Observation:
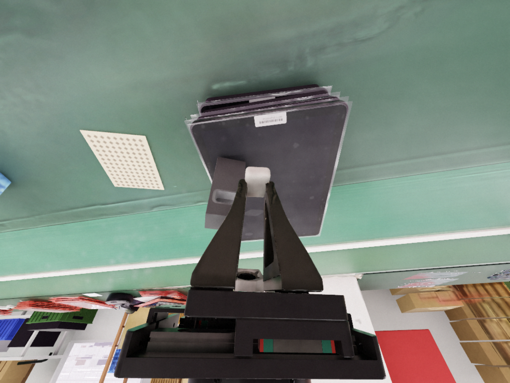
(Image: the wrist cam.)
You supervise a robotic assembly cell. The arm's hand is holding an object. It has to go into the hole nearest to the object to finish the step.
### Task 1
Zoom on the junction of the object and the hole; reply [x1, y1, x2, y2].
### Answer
[180, 120, 310, 250]
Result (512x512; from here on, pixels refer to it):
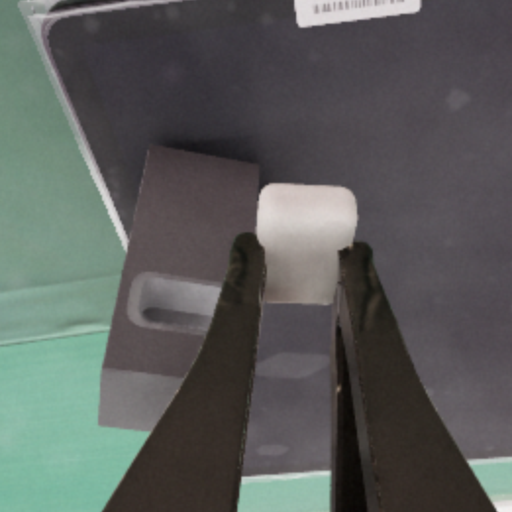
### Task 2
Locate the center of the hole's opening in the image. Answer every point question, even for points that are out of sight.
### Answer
[185, 304]
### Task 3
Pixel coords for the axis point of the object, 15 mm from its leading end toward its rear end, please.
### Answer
[303, 239]
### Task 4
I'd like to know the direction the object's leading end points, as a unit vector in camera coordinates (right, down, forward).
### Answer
[-0.10, 0.66, 0.75]
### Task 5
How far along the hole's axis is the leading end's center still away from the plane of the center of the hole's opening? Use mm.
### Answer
27 mm
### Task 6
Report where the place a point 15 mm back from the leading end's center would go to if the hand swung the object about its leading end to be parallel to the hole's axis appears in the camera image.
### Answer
[314, 241]
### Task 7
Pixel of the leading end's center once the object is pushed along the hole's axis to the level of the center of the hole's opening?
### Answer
[268, 363]
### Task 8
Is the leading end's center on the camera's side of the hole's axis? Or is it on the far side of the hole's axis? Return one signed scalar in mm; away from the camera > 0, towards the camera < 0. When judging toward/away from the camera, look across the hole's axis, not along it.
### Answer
-11
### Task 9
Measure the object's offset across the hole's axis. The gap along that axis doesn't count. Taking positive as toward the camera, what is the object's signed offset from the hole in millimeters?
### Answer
+11 mm
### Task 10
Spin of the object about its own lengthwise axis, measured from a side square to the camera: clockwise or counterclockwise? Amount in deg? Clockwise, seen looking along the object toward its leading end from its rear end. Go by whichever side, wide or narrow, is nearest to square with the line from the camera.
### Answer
8 degrees counterclockwise
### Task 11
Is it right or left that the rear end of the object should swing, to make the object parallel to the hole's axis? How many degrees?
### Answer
8 degrees right
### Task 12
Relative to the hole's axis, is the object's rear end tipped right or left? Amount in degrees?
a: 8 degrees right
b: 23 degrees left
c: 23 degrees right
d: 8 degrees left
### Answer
d
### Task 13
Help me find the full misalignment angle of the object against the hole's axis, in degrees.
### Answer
8
